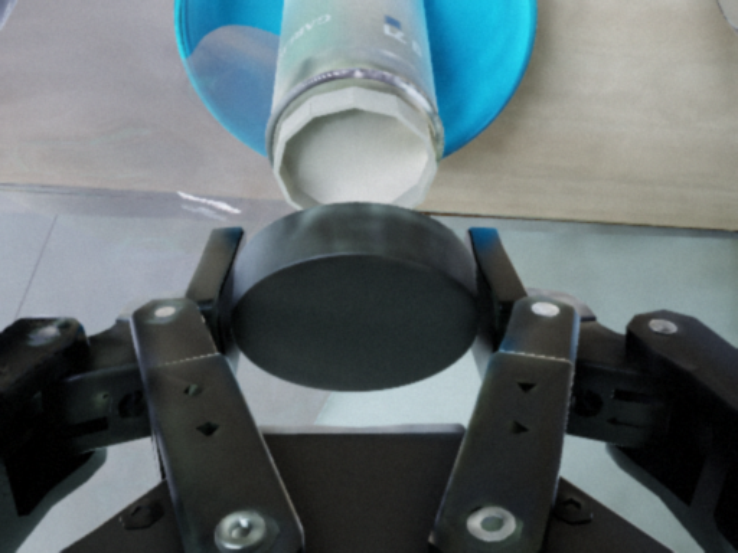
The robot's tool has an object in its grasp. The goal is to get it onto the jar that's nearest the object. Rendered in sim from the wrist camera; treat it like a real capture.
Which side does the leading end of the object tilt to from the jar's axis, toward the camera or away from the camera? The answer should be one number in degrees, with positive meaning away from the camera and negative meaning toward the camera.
-4

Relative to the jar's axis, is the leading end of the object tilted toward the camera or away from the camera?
toward

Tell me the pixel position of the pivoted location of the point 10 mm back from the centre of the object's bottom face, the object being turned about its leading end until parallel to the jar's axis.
(355, 320)

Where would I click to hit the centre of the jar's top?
(355, 171)

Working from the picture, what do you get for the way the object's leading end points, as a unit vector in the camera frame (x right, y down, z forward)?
[-0.03, -0.79, 0.61]

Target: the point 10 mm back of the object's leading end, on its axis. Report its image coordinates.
(356, 322)

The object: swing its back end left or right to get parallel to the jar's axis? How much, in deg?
0°

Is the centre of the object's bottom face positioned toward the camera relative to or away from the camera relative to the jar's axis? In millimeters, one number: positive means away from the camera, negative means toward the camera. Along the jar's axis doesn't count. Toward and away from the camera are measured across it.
-14

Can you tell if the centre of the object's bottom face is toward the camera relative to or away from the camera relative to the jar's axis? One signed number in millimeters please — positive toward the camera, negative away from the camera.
14

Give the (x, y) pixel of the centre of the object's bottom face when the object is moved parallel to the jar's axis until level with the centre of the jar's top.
(353, 129)

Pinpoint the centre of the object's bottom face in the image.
(355, 283)
